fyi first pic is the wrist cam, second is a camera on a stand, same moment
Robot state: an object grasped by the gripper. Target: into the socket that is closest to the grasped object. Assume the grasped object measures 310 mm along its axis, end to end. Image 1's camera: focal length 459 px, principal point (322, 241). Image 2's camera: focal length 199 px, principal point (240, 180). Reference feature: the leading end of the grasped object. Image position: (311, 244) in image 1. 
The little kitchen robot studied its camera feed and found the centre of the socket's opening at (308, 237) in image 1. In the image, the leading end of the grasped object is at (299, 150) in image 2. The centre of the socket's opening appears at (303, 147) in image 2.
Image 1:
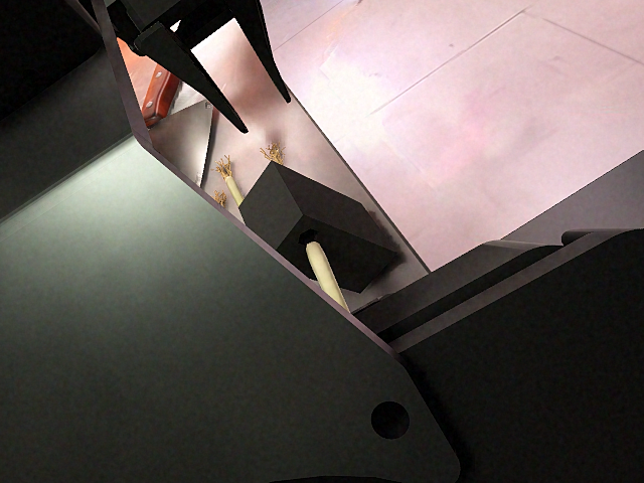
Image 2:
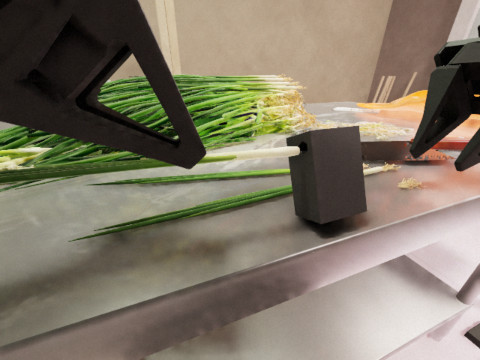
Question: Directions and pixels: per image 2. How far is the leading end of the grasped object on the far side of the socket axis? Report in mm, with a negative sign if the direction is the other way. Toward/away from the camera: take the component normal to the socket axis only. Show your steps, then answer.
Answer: Image 2: leading end at (299, 150), socket at (303, 147)
Image 1: leading end at (311, 244), socket at (308, 237)
Let g be the gap along the axis, d the offset away from image 2's camera, and s the offset downward in image 2
s ≈ 1.6 mm
In image 2 it looks 2.7 mm out along the axis: 0.81 g + 0.59 d = 2.7
In image 1 it looks -0.3 mm across the axis (right is positive): -0.88 d + 0.48 s = -0.3
Solving: g = 2.4 mm, d = 1.2 mm
So: 1.2
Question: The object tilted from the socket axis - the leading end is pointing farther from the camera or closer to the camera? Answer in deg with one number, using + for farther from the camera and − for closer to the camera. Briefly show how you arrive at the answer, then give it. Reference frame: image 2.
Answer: If it were straight, the object would be seen about 55° from end-on
It's seen about 58° from end-on
Its rear end leans 58 - 55 = 3° farther from the camera, so its leading end points closer to the camera
So: -3
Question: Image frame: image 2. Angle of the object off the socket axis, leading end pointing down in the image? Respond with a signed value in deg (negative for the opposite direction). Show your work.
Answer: Leading end at (299, 150)
50 mm back along its center line: (229, 156)
If it were straight, that would be at (231, 159)
The difference has a component of 3.2 px up in the image
At about 1.6 px/mm, that's 3.2 / 1.6 = 2.0 mm
Its rear end leans asin(2.0 / 50) = 2° that way, so its leading end points down in the image
So: 2
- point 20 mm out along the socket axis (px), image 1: (326, 269)
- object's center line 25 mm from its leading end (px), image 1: (330, 288)
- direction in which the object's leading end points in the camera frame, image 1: [-0.31, -0.67, 0.68]
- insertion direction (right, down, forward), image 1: [-0.37, -0.64, 0.67]
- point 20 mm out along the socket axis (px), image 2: (277, 151)
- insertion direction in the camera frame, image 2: [0.94, -0.16, 0.31]
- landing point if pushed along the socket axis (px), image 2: (302, 150)
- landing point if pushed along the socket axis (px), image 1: (309, 240)
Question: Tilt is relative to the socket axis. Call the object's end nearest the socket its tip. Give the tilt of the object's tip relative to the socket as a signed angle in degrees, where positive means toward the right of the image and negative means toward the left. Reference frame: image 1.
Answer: +4°
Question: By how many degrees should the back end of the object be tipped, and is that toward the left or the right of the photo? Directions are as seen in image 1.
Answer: 4°, toward the right.
